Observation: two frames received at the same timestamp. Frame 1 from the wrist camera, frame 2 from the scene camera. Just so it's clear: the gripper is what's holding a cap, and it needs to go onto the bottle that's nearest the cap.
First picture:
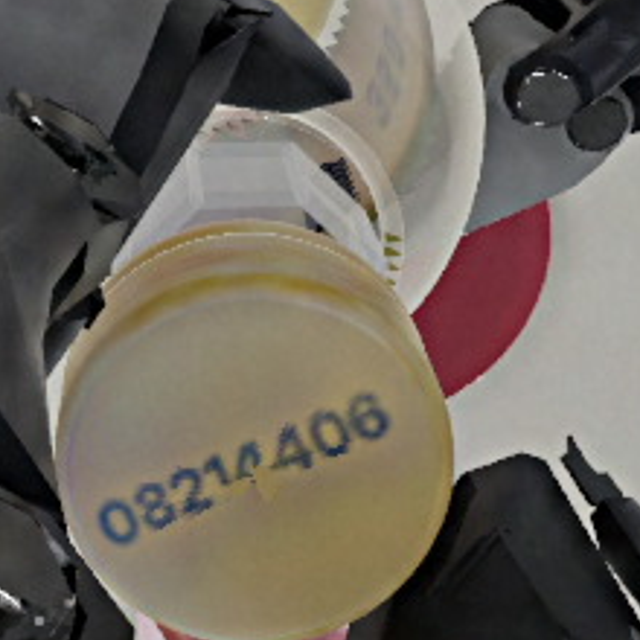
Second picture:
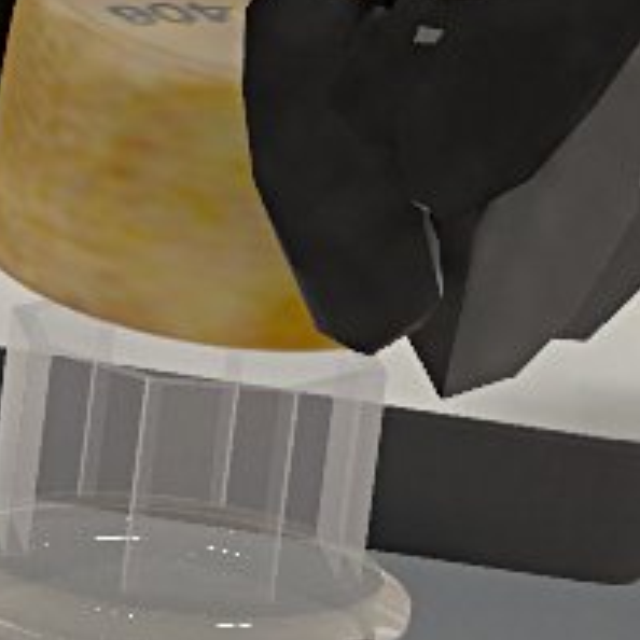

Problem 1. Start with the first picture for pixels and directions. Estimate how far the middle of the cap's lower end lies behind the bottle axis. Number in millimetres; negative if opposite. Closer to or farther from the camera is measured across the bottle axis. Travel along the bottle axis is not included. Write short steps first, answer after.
The first picture: leading end at (244, 392), bottle at (250, 319)
The second picture: leading end at (204, 267), bottle at (197, 337)
Let g be the gap along the axis, d the offset away from the first picture's camera, and s the offset to the right in the first picture
s ≈ -1.5 mm
In the first picture it looks 5.7 mm out along the axis: 0.39 g + 0.92 d + 0.01 s = 5.7
In the second picture it looks 4.4 mm out along the axis: 0.97 g + 0.24 d - 0.08 s = 4.4
Solving: g = 3.2 mm, d = 4.9 mm
Answer: 4.9
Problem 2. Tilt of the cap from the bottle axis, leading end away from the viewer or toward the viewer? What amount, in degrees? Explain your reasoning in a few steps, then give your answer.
Leading end at (244, 392)
10 mm back along its center line: (249, 438)
If it were straight, that would be at (252, 449)
The difference has a component of 11.6 px toward the viewer
At about 11.93 px/mm, that's 11.6 / 11.93 = 1.0 mm
Its rear end leans asin(1.0 / 10) = 6° that way, so its leading end points away from the viewer
Answer: 6° away
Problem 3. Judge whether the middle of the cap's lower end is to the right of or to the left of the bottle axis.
Left
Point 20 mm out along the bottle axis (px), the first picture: (270, 429)
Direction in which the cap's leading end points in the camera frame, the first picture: [0.07, -0.28, 0.96]
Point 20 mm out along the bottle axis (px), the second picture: (238, 23)
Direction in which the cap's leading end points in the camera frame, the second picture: [-0.17, 0.93, 0.32]
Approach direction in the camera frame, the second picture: [-0.13, 0.96, 0.23]
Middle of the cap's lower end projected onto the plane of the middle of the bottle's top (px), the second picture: (197, 316)
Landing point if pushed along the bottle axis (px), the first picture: (241, 376)
